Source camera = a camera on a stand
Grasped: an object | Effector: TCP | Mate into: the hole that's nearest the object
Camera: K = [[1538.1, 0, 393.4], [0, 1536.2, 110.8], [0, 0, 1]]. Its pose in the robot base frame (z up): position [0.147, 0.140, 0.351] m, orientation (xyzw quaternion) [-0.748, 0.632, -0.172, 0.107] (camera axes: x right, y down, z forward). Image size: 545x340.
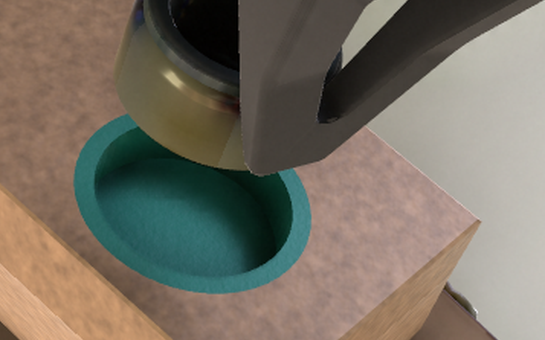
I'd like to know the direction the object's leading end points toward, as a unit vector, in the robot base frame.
[-0.40, 0.19, -0.90]
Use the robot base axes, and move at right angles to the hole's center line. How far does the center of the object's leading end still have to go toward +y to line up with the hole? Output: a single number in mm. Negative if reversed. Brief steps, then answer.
Move to the right ≈ 3.0 mm, along [-0.15, -0.98, -0.12]
Move away from the viewer ≈ 4.6 mm, along [0.90, -0.09, -0.43]
y: 3.0 × -0.98 + 4.6 × -0.09 = -3.4 mm
=> -3.4
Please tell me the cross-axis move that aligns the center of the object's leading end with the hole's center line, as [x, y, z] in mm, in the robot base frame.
[3.7, -3.3, -2.3]
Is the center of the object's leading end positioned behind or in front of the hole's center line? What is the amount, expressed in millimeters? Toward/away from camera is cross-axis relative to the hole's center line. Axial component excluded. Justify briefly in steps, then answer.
Leading end at [216, 93], hole at [195, 195]
Gap along the axis ≈ 29.9 mm
Pushed straight in, it lands at [173, 207]
Its miss has a component of 18.8 px toward the viewer
Scale that way ≈ 4.05 px/mm
Offset = 18.8 / 4.05 = 4.6 mm
=> 4.6 mm in front
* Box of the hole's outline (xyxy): [93, 121, 292, 277]
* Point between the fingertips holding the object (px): [227, 82]
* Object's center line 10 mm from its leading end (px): [233, 51]
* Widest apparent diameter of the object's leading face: 212 px
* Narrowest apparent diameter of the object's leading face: 143 px
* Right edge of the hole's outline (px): [290, 231]
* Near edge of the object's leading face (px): [188, 164]
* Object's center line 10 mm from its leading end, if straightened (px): [232, 51]
